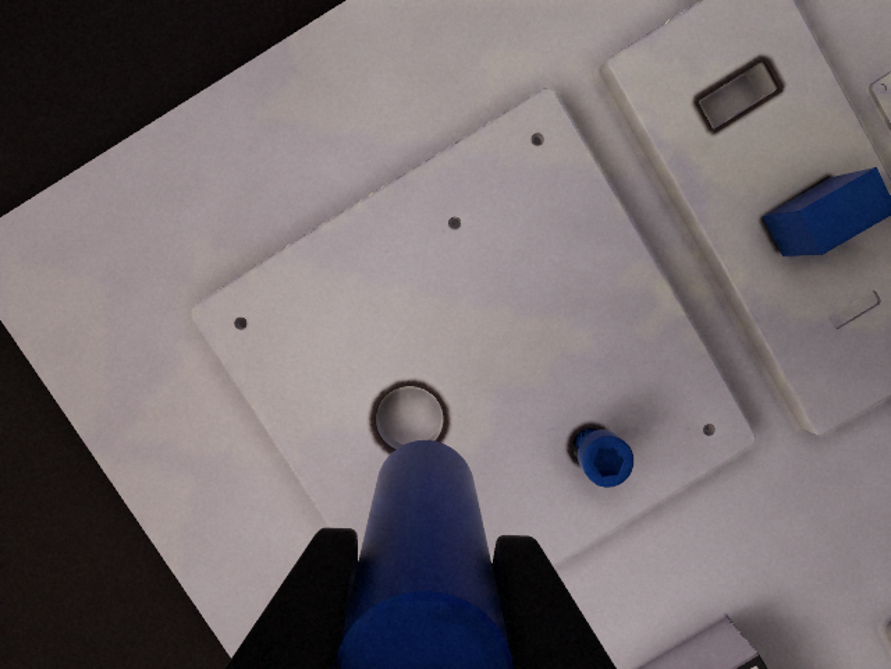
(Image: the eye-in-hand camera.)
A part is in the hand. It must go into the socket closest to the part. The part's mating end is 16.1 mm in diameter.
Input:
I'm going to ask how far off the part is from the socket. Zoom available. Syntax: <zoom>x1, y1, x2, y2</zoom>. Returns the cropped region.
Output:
<zoom>240, 239, 670, 669</zoom>
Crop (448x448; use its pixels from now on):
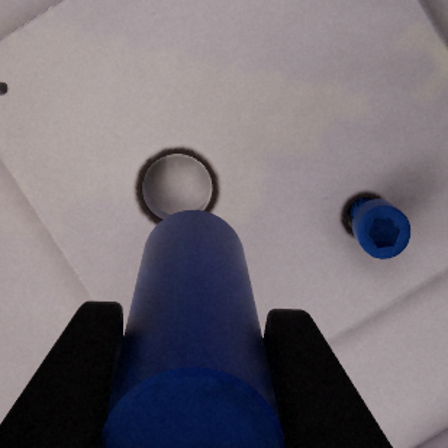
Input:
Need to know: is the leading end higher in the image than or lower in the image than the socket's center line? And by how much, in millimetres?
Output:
5 mm higher
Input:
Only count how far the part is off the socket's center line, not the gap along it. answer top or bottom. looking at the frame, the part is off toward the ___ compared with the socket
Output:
top
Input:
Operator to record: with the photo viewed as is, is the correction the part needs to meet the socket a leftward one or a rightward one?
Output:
Leftward
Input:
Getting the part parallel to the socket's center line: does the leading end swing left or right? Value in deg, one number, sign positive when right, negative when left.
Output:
0
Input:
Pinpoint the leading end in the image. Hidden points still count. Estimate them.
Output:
(193, 259)
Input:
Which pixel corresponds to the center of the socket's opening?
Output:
(177, 189)
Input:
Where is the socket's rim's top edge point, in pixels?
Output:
(176, 154)
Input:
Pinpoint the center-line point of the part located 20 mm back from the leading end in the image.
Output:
(194, 314)
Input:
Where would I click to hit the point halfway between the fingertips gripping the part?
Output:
(179, 334)
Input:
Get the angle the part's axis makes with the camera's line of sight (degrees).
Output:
19
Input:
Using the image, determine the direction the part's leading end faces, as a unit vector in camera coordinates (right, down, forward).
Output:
[-0.03, -0.11, 0.99]
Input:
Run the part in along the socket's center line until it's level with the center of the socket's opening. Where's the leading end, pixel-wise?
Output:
(194, 170)
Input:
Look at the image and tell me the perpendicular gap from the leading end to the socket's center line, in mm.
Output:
7
